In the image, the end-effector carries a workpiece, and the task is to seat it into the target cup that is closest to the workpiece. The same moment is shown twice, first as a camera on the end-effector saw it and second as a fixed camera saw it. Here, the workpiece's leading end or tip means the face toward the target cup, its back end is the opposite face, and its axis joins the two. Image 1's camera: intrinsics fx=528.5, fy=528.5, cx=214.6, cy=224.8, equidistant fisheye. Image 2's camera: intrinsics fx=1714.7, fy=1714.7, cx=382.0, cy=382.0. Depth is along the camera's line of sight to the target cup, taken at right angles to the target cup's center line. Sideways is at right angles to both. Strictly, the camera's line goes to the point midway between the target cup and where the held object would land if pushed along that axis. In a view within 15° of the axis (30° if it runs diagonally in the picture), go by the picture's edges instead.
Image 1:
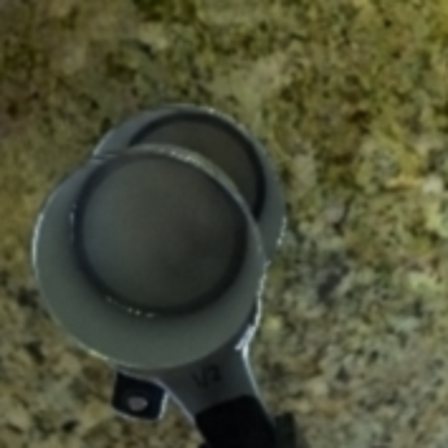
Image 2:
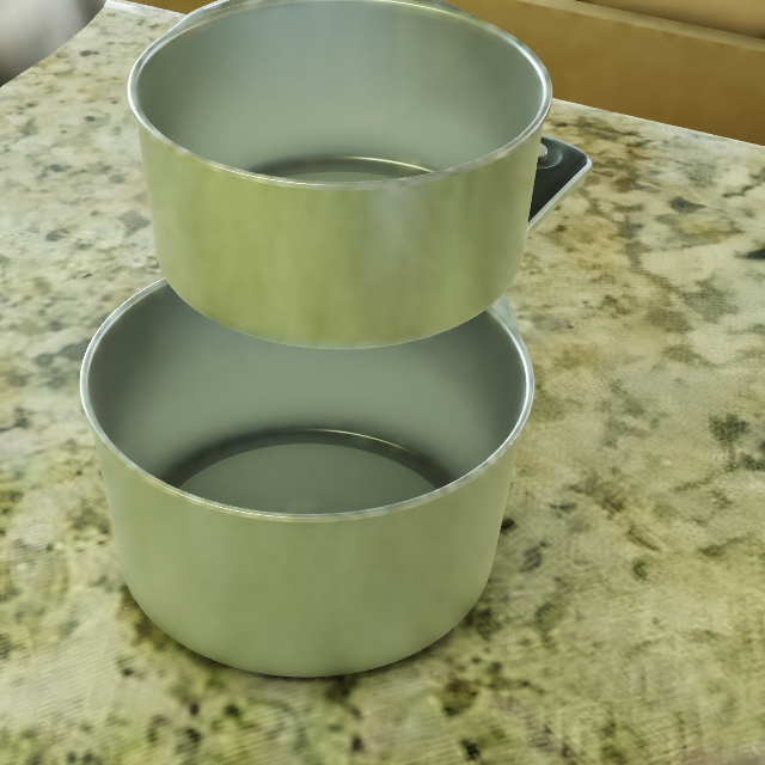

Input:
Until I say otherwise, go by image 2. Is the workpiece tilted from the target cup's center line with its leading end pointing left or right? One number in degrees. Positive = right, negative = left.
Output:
1

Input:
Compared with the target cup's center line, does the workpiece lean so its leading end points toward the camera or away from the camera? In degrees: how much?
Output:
1° toward

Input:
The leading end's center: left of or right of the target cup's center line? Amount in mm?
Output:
5.6 mm right
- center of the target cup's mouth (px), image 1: (179, 211)
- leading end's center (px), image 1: (157, 235)
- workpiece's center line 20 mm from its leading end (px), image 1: (150, 252)
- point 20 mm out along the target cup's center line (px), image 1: (173, 224)
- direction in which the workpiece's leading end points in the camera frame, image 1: [0.02, -0.27, 0.96]
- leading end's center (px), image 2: (340, 250)
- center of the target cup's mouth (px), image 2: (308, 368)
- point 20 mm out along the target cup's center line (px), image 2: (309, 281)
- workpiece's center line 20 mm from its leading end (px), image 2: (340, 153)
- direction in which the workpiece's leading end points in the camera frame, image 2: [-0.02, 0.81, 0.59]
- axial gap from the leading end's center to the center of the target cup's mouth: 26.6 mm
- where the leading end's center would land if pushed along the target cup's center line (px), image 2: (337, 367)
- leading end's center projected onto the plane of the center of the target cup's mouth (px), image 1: (166, 216)
